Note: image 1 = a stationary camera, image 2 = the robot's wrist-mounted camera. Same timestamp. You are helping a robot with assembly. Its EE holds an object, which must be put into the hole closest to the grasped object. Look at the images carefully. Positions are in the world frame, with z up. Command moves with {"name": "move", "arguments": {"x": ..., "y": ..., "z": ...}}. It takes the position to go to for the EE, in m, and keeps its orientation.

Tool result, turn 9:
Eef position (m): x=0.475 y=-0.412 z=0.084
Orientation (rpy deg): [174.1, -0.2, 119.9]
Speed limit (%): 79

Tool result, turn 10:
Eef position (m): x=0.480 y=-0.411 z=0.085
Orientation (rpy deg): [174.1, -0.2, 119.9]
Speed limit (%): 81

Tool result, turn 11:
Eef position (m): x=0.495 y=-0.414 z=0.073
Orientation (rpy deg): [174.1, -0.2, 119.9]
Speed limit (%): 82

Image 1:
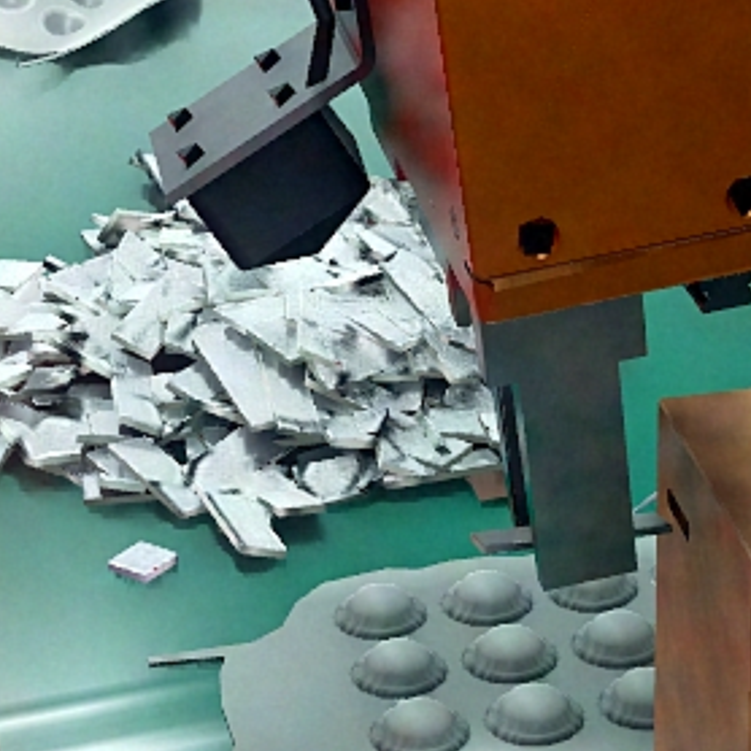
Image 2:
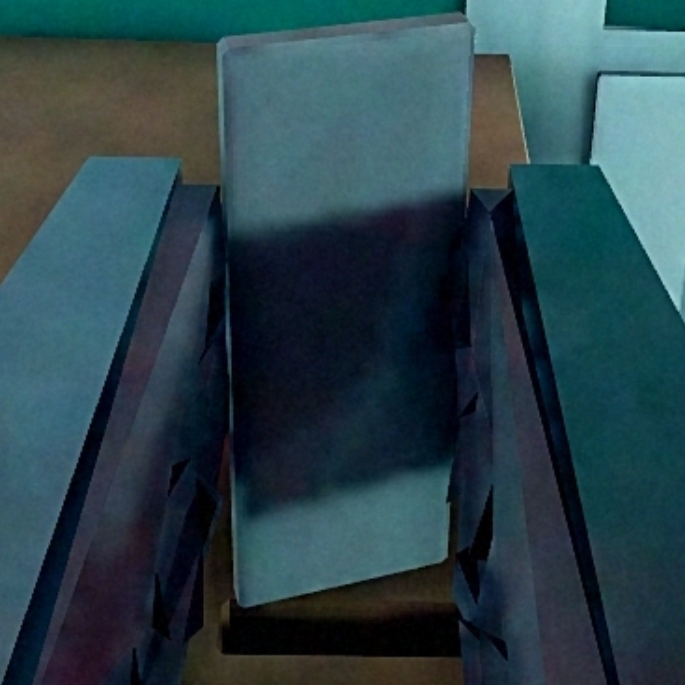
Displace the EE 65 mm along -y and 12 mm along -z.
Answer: {"name": "move", "arguments": {"x": 0.495, "y": -0.479, "z": 0.061}}
